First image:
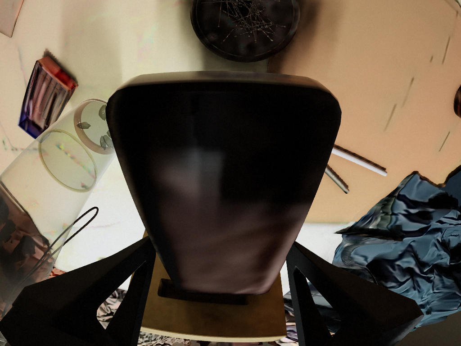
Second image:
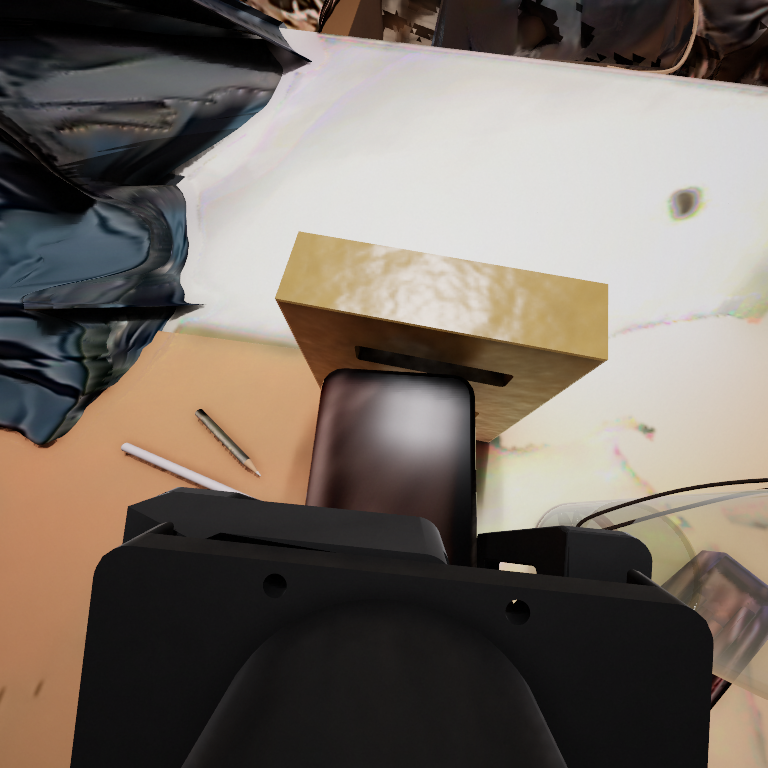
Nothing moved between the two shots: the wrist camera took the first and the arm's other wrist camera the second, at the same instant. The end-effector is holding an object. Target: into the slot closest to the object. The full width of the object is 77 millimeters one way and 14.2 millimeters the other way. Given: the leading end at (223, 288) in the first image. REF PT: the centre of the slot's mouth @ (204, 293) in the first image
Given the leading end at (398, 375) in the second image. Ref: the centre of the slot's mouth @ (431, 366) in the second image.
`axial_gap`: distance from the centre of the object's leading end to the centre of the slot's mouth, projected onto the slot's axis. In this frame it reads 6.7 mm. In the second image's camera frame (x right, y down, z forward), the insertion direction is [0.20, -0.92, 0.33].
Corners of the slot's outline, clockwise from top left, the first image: (160, 277), (248, 287), (249, 305), (156, 295)
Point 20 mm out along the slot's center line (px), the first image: (205, 285)
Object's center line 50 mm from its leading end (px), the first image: (222, 264)
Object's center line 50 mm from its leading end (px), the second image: (392, 472)
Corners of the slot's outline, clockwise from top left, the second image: (354, 344), (515, 375), (503, 387), (356, 359)
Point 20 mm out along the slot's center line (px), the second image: (424, 403)
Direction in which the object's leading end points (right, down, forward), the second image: [0.07, -0.94, 0.35]
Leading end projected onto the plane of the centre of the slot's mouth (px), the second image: (400, 363)
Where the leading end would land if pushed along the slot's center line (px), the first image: (222, 291)

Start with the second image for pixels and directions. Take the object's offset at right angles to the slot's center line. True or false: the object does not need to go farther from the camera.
True

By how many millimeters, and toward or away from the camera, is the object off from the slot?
3.2 mm away from the camera.
